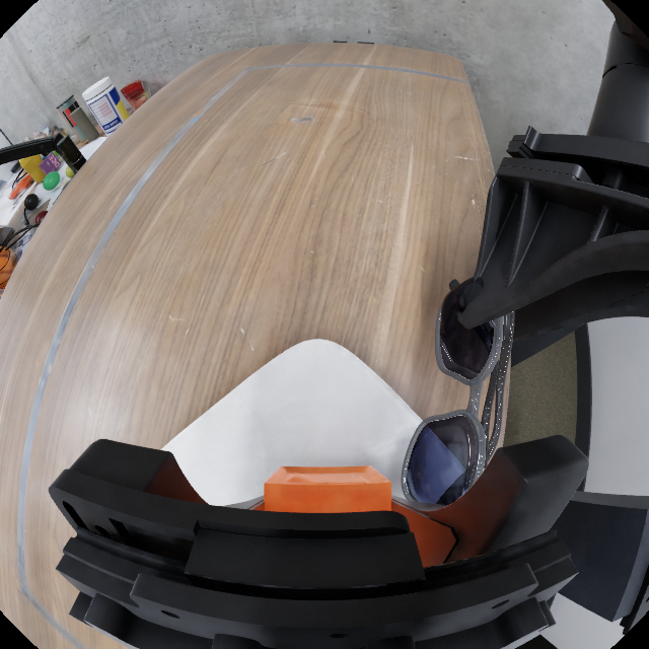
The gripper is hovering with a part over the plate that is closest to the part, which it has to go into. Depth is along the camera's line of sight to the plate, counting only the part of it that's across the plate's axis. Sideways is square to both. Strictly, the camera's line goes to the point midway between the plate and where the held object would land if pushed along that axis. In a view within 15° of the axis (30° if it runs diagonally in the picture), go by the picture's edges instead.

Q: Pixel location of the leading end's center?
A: (325, 509)
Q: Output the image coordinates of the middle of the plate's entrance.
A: (304, 523)
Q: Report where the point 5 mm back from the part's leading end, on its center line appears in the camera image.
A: (325, 511)
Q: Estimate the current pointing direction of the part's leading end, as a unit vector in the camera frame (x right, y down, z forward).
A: [-0.02, 0.32, 0.95]
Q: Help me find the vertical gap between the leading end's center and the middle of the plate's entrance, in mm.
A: 20.9
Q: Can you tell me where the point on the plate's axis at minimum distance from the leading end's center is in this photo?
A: (299, 532)
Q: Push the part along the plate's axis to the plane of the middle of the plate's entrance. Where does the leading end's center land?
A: (327, 502)
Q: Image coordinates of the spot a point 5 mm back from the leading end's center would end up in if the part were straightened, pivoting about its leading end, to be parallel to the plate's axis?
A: (325, 510)
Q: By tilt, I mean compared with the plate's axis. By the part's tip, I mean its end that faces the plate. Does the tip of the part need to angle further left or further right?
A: Further right
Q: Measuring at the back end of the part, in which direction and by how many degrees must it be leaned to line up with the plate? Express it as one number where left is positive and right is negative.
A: +6°
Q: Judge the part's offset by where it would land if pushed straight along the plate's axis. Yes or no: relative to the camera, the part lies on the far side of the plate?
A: No
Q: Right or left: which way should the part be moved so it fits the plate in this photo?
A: left
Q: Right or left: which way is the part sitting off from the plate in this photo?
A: right
